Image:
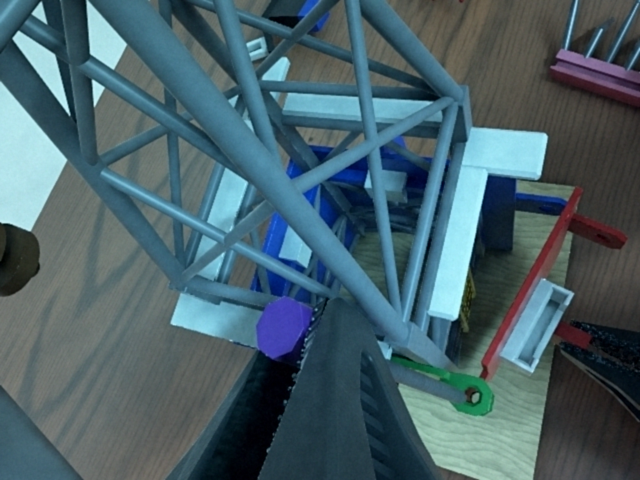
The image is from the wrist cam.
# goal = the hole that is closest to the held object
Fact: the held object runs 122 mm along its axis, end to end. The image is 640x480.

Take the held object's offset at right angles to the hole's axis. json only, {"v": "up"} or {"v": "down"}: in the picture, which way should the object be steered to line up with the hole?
{"v": "up"}
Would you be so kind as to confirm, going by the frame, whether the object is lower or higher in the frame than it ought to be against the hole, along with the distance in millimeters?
Lower, 1.7 mm
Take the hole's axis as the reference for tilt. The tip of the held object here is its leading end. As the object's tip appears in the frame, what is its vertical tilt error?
Tip tilted down
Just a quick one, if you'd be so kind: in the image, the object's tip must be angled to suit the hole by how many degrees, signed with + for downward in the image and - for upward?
-7°
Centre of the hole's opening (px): (470,395)
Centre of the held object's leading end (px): (464,398)
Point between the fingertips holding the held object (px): (309,327)
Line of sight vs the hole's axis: 4°
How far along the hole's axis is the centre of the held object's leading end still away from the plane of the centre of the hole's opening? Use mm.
Unclear when looking along the axis: probably 0 to 23 mm. A side view would settle it.
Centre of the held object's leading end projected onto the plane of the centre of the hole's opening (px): (464,399)
